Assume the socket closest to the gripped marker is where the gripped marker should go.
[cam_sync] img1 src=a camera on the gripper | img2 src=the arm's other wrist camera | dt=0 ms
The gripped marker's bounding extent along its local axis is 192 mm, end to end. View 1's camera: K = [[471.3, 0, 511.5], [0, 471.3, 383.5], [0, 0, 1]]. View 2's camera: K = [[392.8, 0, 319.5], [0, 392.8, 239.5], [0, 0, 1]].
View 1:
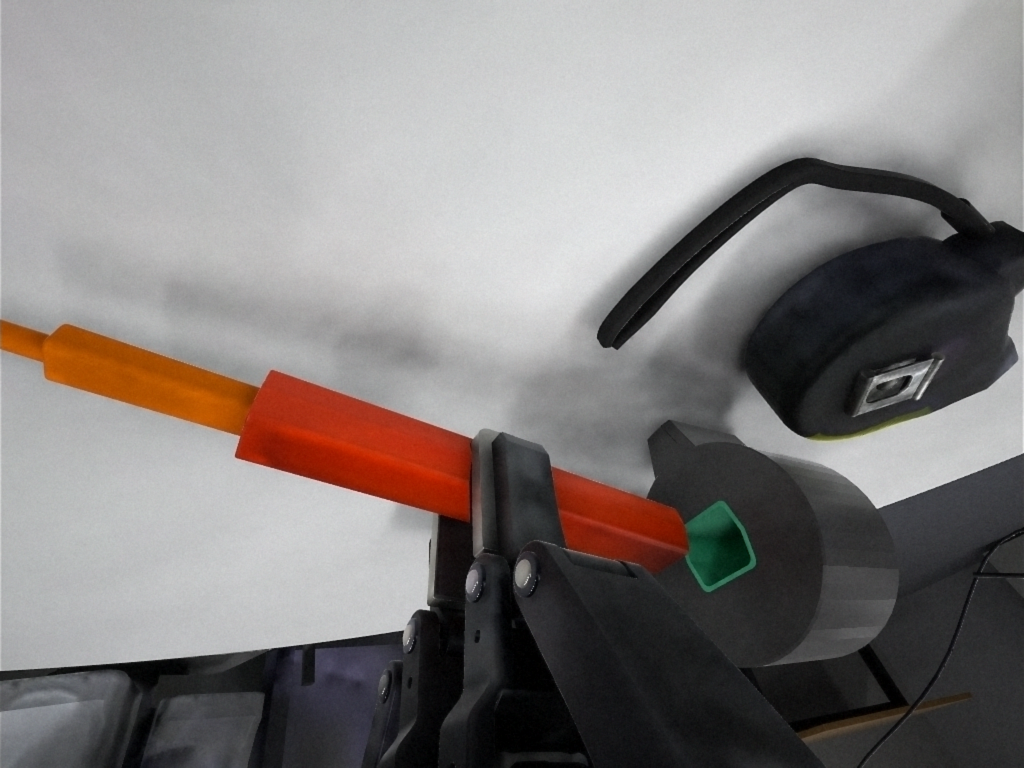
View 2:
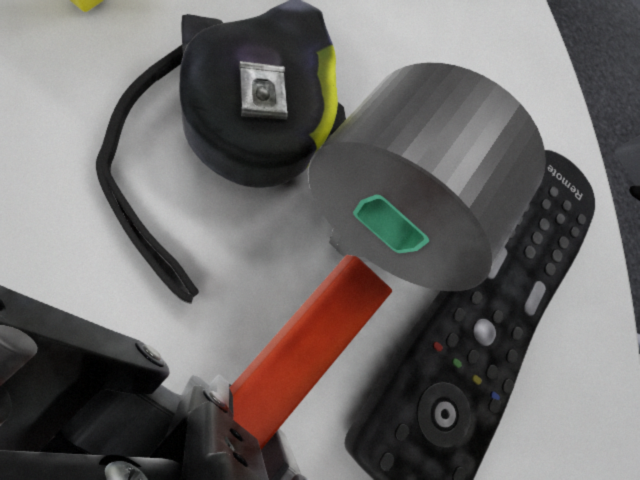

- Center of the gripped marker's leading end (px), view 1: (665, 540)
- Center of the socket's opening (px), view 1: (714, 545)
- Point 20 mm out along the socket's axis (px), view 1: (674, 543)
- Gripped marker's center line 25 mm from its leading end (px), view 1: (608, 523)
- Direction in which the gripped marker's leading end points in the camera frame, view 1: [0.86, 0.35, 0.36]
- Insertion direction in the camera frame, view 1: [0.86, 0.21, 0.46]
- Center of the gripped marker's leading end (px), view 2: (367, 273)
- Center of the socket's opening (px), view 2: (388, 226)
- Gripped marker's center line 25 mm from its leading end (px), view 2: (320, 328)
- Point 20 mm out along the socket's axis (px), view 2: (358, 267)
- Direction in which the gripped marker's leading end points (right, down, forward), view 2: [0.66, -0.73, 0.20]
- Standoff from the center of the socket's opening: 18 mm
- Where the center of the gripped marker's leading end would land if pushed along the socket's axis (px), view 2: (394, 236)
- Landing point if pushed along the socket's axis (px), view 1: (700, 543)
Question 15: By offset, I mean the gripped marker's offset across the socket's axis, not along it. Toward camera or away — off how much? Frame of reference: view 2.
4 mm away from the camera.
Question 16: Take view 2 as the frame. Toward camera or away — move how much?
4 mm toward the camera.
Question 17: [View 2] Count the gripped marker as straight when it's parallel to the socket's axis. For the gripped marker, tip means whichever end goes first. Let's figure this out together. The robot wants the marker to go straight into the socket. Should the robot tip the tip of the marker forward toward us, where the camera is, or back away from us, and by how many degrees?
Back away from us, 9 degrees.
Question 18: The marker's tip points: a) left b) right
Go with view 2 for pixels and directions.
b
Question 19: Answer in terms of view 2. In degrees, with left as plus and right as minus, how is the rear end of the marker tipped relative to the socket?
+4°
